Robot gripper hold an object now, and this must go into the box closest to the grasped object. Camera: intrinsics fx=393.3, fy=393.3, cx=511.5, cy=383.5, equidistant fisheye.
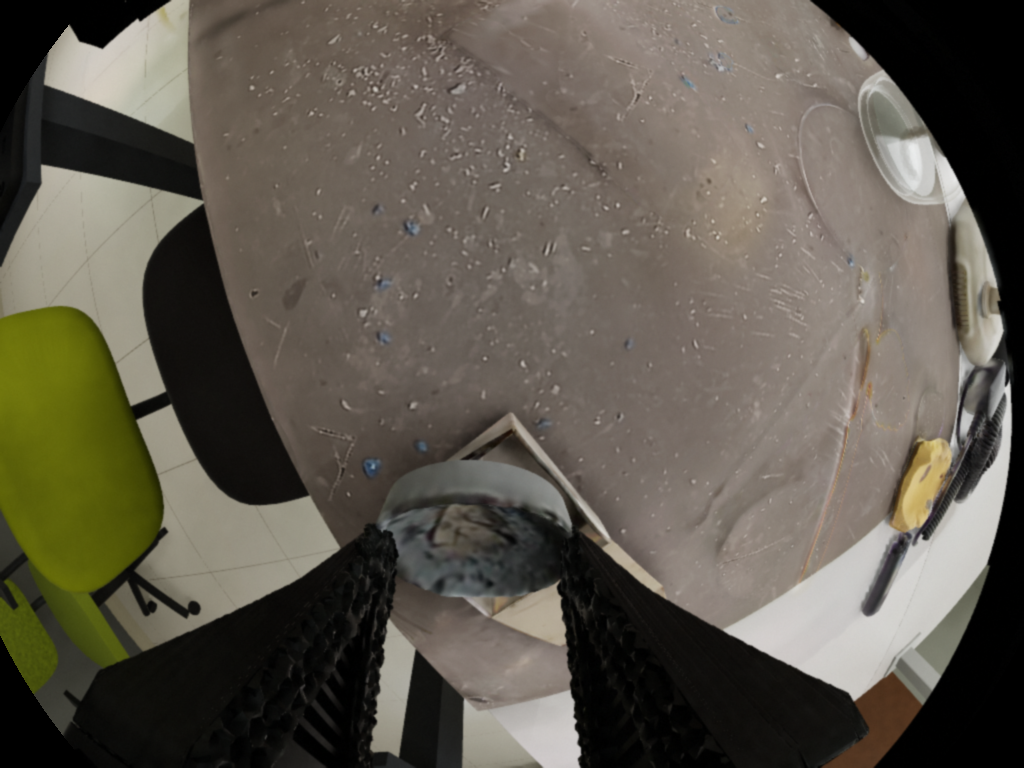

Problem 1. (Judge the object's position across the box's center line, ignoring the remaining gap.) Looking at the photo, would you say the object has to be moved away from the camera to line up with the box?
Yes
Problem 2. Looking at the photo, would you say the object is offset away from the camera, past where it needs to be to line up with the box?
No
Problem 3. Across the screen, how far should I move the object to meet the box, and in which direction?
7.6 mm to the right
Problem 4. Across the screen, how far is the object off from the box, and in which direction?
7.6 mm to the left
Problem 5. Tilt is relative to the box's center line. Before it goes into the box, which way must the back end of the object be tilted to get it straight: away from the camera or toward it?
The back end must be tilted 22° toward the camera.
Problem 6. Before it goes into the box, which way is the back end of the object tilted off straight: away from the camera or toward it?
The back end is tilted 22° away from the camera.
